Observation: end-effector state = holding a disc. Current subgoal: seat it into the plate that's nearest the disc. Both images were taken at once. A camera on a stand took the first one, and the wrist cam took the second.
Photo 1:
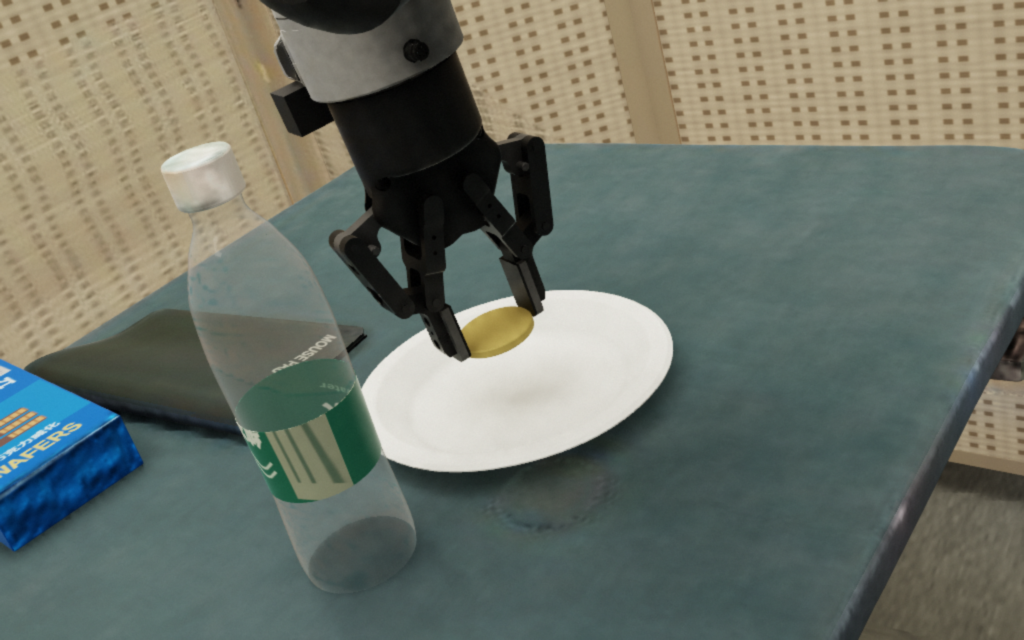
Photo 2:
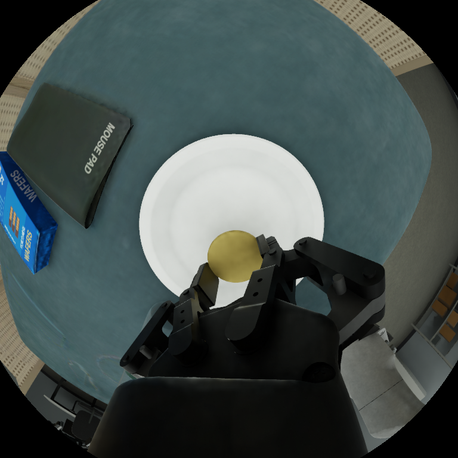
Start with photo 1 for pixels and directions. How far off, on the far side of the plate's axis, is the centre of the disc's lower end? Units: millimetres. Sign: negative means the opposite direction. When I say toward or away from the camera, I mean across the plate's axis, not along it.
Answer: -8.0
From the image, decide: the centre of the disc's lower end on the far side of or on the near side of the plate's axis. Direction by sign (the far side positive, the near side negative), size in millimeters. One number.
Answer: -8.0
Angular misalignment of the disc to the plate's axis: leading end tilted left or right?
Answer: Right
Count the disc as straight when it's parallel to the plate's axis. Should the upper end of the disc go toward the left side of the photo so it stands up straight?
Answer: No
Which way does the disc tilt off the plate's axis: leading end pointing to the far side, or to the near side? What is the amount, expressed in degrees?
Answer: 0°
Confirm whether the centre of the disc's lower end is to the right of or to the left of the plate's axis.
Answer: Left
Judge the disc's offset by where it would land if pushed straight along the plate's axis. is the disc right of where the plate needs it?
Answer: no
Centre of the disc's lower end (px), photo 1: (496, 335)
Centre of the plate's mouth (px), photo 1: (510, 367)
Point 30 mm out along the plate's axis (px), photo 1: (499, 326)
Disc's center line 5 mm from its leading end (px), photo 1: (494, 329)
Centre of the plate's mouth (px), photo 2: (235, 236)
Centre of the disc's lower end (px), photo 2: (235, 256)
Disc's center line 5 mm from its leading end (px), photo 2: (235, 258)
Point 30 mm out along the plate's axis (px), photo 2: (238, 248)
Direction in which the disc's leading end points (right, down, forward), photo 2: [0.05, -0.30, 0.95]
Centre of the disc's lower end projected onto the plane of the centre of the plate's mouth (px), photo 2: (233, 244)
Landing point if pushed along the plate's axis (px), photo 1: (507, 374)
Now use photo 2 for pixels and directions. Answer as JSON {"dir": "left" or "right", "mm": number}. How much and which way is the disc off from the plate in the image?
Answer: {"dir": "left", "mm": 3.7}
